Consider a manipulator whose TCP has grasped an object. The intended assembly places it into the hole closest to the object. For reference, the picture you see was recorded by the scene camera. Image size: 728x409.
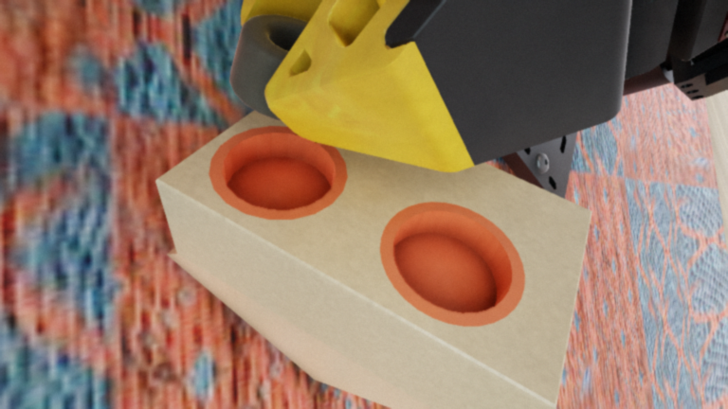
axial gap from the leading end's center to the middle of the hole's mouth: 12.3 mm
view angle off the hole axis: 46°

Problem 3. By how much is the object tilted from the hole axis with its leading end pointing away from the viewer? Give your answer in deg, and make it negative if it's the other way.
-1
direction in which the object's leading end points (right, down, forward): [-0.33, 0.66, 0.67]
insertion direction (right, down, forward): [-0.16, 0.66, 0.73]
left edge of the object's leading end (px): [228, 80]
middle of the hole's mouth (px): [280, 168]
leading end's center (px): [284, 92]
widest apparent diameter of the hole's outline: 113 px
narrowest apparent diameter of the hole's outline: 76 px
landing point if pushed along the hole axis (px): [283, 132]
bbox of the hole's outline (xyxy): [222, 132, 335, 209]

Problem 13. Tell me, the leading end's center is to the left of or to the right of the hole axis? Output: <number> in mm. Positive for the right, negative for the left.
+0.5

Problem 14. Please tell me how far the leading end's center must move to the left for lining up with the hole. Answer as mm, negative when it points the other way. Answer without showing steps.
+0.5
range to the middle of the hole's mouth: 10.3 cm

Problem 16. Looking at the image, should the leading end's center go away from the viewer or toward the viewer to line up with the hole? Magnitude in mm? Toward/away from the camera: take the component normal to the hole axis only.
13.6 mm toward
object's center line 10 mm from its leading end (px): [292, 54]
